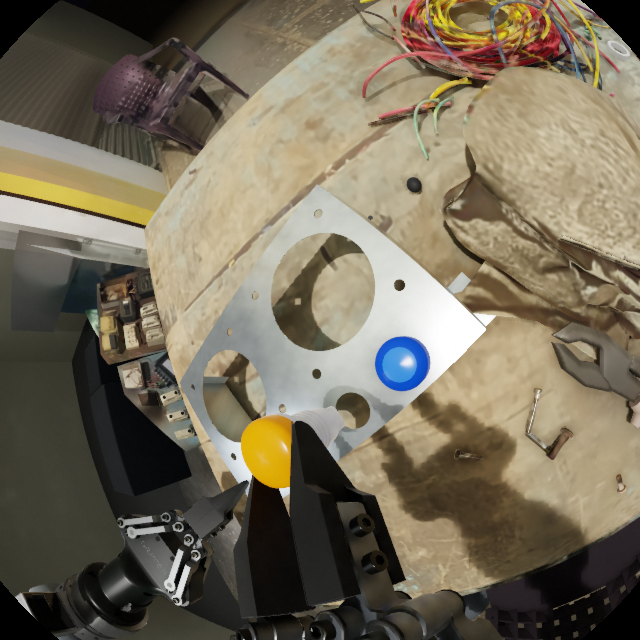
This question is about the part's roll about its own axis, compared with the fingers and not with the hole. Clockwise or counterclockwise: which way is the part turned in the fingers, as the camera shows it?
clockwise
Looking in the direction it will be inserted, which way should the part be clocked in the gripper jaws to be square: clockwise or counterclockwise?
Counterclockwise
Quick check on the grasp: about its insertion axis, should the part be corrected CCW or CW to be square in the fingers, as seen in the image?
CCW
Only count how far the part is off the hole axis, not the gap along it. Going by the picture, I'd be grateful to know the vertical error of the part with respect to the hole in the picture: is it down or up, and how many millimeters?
Up, 1.2 mm
